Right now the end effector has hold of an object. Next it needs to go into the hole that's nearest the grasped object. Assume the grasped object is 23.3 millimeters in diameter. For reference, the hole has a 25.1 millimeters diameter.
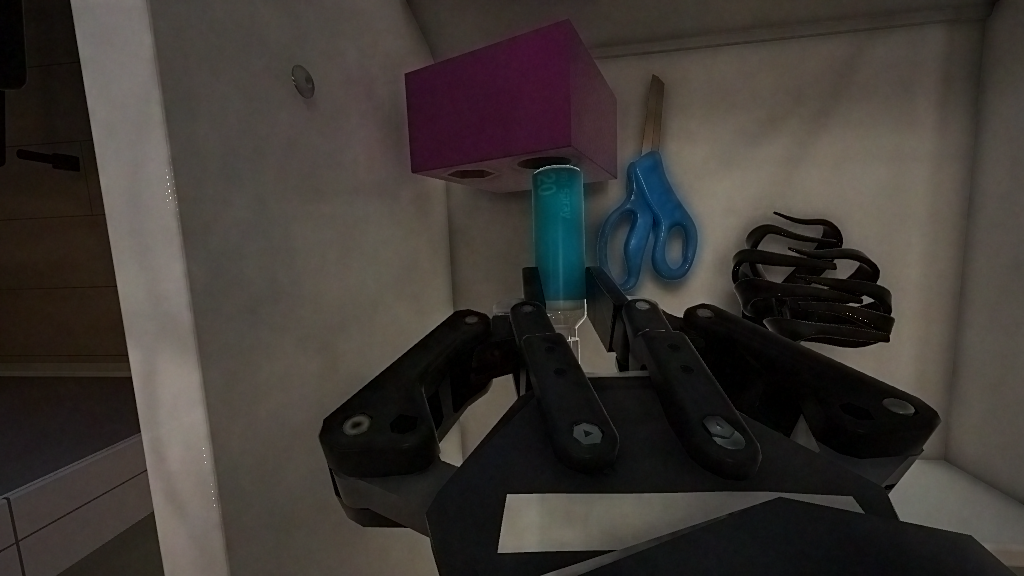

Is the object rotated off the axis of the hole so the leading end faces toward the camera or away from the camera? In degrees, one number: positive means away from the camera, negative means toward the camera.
7
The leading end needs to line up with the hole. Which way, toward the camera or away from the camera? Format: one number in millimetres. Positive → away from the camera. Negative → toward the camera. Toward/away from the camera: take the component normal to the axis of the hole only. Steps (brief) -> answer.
Leading end at (556, 171), hole at (544, 163)
Gap along the axis ≈ 3.8 mm
Pushed straight in, it lands at (556, 163)
Its miss has a component of 0.7 px away from the camera
Scale that way ≈ 0.48 px/mm
Offset = 0.7 / 0.48 = 1.5 mm
Answer: -1.5
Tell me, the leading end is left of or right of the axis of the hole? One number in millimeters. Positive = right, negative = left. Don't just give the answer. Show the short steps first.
Leading end at (556, 171), hole at (544, 163)
Gap along the axis ≈ 3.8 mm
Pushed straight in, it lands at (556, 163)
Its miss has a component of 12.4 px right
Scale that way ≈ 2.19 px/mm
Offset = 12.4 / 2.19 = 5.7 mm
Answer: 5.7
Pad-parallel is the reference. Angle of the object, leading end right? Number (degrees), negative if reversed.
-1
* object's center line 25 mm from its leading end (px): (558, 225)
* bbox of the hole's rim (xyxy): [517, 156, 571, 169]
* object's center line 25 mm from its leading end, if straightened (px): (558, 226)
